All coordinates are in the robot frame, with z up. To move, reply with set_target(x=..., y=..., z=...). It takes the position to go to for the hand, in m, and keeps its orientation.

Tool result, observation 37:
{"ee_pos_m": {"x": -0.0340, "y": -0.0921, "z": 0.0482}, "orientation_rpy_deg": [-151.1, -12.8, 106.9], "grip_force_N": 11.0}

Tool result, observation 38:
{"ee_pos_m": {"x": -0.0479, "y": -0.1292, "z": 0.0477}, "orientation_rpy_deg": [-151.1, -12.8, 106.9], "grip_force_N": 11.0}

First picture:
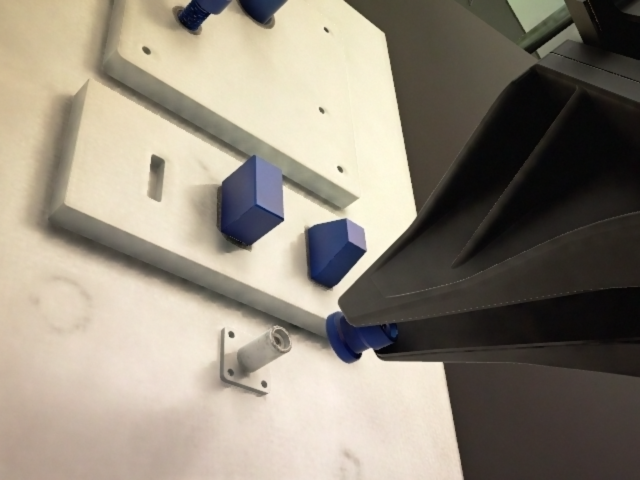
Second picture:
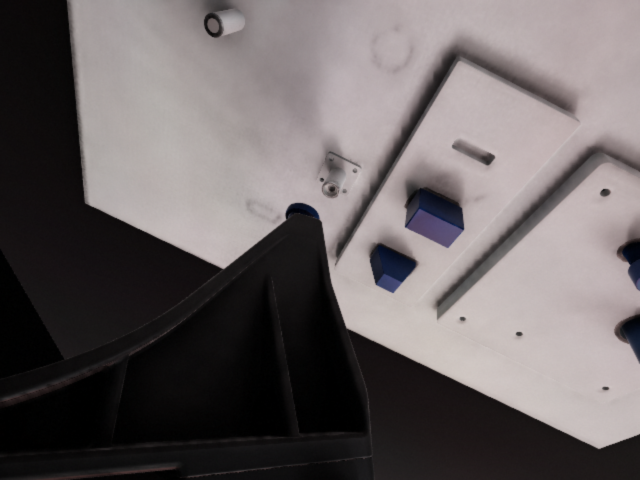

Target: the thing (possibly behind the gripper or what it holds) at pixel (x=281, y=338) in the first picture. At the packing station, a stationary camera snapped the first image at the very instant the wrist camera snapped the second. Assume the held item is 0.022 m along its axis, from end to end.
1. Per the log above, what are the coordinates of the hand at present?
{"x": -0.0479, "y": -0.1292, "z": 0.0477}
